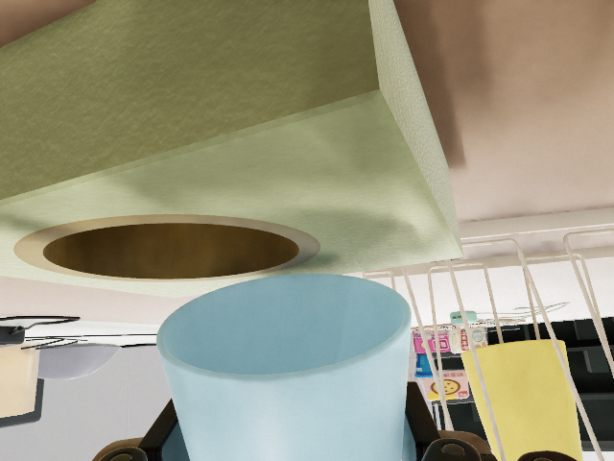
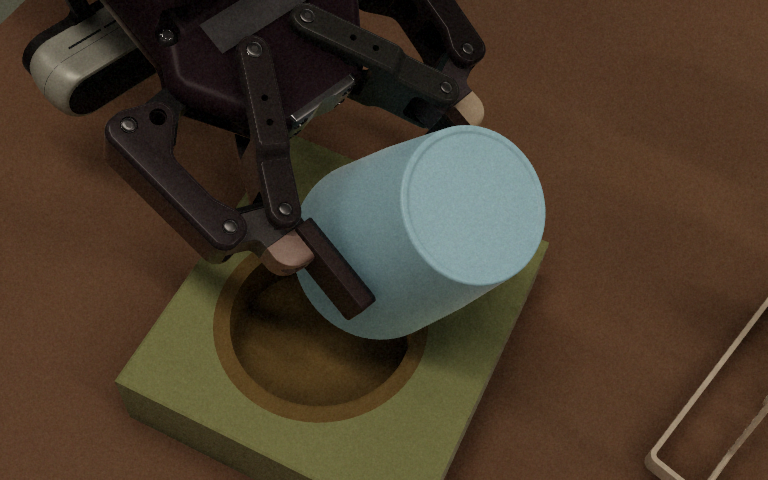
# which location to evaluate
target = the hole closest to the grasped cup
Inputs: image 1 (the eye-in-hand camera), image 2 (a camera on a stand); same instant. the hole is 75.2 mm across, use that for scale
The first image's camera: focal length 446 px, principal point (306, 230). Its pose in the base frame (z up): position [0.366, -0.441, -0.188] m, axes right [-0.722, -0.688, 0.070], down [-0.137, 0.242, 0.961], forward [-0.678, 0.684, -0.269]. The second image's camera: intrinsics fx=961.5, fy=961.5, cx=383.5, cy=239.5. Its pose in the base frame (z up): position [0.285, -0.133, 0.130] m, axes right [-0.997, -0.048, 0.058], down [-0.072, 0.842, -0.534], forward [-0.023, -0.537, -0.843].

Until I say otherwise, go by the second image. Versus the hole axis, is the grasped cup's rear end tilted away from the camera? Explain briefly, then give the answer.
Leading end at (378, 249)
50 mm back along its center line: (429, 224)
If it were straight, that would be at (385, 176)
The difference has a component of 36.9 px toward the camera
At about 2.28 px/mm, that's 36.9 / 2.28 = 16.2 mm
Its rear end leans asin(16.2 / 50) = 19° that way, so its leading end points away from the camera
So: No
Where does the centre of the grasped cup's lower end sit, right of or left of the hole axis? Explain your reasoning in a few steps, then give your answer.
Leading end at (378, 249), hole at (321, 320)
Gap along the axis ≈ 19.2 mm
Pushed straight in, it lands at (375, 272)
Its miss has a component of 51.6 px right
Scale that way ≈ 2.41 px/mm
Offset = 51.6 / 2.41 = 21.4 mm
So: Right
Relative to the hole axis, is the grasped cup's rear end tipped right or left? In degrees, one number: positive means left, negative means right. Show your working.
Leading end at (378, 249)
50 mm back along its center line: (429, 224)
If it were straight, that would be at (385, 176)
The difference has a component of 46.5 px right
At about 2.77 px/mm, that's 46.5 / 2.77 = 16.8 mm
Its rear end leans asin(16.8 / 50) = 20° that way, so its leading end points left
So: -20
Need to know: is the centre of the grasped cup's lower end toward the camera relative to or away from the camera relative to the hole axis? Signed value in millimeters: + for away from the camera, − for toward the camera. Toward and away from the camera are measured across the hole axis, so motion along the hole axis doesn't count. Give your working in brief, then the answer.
The second image: leading end at (378, 249), hole at (321, 320)
The first image: leading end at (284, 311), hole at (180, 257)
Let g be the gap along the axis, d the offset away from the second image's camera, and s the offset to the right in the second image
s ≈ 21.4 mm
In the second image it looks 28.8 mm out along the axis: 0.46 g + 0.89 d - 0.05 s = 28.8
In the first image it looks 16.2 mm out along the axis: 0.98 g - 0.2 d + 0.1 s = 16.2
Solving: g = 19.2 mm, d = 23.7 mm
So: +23.7
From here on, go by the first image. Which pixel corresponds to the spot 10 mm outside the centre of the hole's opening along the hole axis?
(179, 289)
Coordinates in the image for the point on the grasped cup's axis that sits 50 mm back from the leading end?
(299, 457)
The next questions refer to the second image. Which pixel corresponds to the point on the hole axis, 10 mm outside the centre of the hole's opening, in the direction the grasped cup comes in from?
(321, 308)
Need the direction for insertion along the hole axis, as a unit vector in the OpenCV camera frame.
[-0.06, 0.53, 0.84]
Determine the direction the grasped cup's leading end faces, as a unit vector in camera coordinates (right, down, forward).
[-0.38, 0.18, 0.91]
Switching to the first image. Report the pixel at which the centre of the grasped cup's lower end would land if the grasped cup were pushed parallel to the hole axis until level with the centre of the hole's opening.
(280, 248)
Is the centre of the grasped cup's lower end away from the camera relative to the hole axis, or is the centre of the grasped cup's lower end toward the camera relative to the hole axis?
Toward
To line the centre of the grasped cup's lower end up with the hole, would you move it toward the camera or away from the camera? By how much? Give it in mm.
Away, 8.0 mm
